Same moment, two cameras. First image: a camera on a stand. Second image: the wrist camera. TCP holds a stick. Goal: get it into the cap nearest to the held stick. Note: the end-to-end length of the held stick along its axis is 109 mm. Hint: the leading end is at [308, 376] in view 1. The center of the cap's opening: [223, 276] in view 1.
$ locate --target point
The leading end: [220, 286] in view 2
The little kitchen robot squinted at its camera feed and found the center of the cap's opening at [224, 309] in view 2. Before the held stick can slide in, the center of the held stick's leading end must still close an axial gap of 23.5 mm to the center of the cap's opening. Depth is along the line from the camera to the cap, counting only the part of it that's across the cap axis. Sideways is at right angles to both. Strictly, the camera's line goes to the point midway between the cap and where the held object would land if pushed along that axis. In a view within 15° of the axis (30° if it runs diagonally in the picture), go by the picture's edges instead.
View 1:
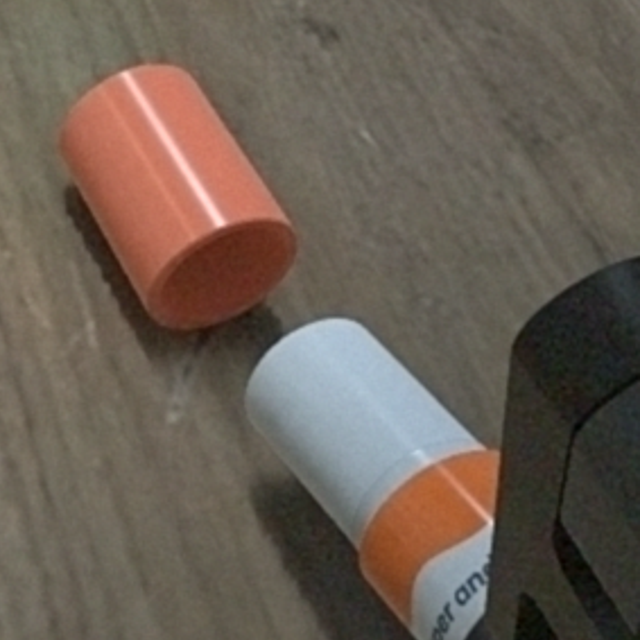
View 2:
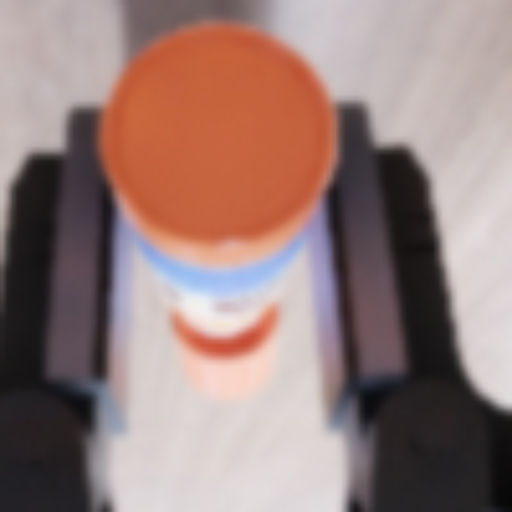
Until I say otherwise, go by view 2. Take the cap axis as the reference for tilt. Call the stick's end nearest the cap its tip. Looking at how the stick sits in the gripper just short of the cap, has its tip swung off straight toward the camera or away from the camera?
Its tip has swung 14° away from the camera.
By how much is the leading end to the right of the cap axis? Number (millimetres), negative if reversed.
-0.5
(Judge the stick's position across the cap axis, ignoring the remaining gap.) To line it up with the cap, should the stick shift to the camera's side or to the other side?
the other side
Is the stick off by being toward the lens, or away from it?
Toward the lens, 3.9 mm.
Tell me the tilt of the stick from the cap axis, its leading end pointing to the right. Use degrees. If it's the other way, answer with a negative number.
0
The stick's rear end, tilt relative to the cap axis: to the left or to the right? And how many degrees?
0 degrees
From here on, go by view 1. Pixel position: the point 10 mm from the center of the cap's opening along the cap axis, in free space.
[253, 325]
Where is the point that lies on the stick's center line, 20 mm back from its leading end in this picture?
[388, 464]
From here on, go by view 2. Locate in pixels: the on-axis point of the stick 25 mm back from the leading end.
[220, 267]
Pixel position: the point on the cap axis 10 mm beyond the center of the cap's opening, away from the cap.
[223, 293]
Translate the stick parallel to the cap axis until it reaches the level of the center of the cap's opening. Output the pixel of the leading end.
[223, 325]
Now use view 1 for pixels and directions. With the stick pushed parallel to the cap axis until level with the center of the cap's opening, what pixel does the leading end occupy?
[234, 258]
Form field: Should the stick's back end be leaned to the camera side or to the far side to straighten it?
The back end should be leaned 12° to the far side.
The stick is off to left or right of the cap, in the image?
Right
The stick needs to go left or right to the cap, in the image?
Left
